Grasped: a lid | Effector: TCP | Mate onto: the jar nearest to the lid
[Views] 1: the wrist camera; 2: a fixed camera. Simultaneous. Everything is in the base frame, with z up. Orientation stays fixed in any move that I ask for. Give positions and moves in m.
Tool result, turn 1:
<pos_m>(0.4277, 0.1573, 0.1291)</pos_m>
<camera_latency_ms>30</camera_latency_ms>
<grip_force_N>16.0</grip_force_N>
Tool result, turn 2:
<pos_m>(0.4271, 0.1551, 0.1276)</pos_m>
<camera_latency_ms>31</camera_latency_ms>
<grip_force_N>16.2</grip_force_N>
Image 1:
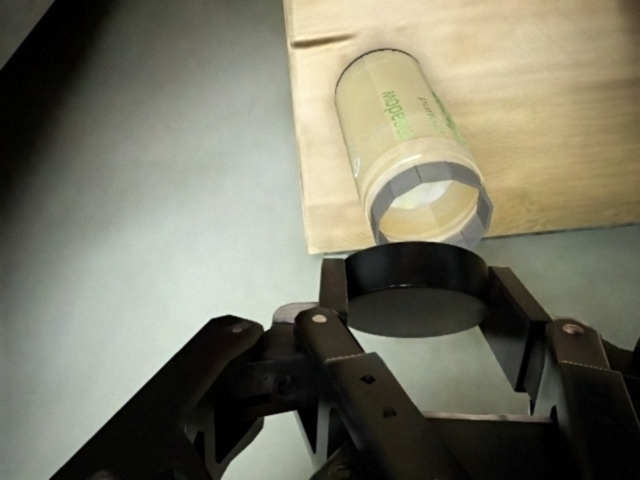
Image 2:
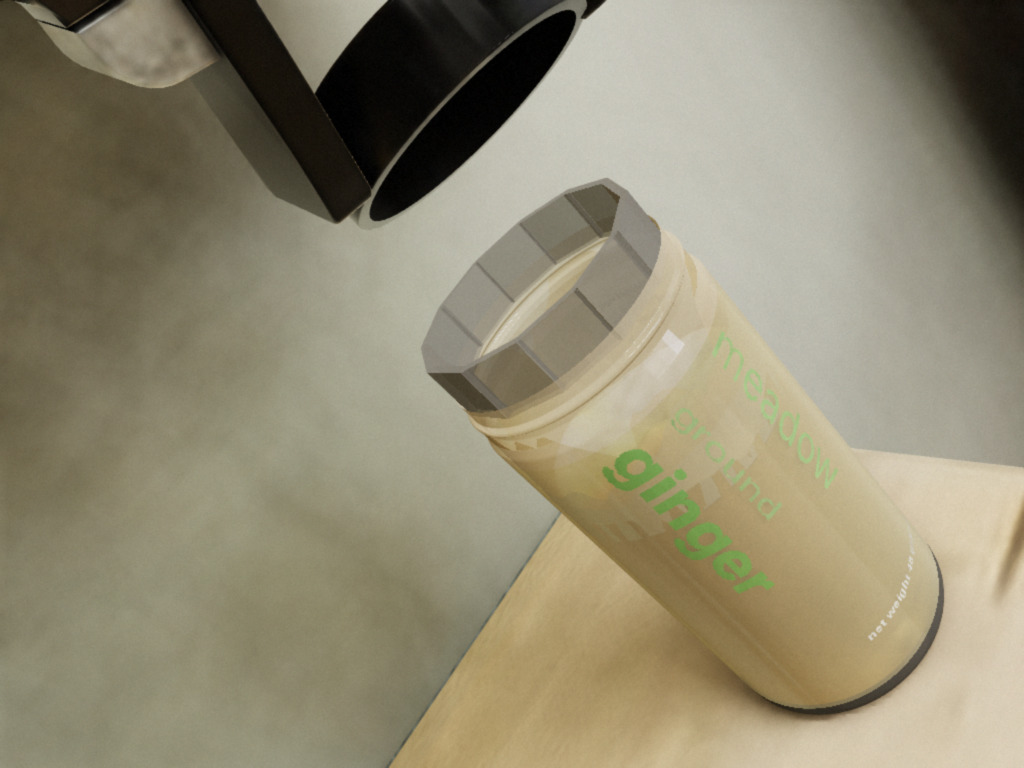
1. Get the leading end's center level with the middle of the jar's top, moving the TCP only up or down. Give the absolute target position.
(0.4271, 0.1551, 0.1068)
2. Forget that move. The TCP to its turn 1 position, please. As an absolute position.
(0.4277, 0.1573, 0.1291)
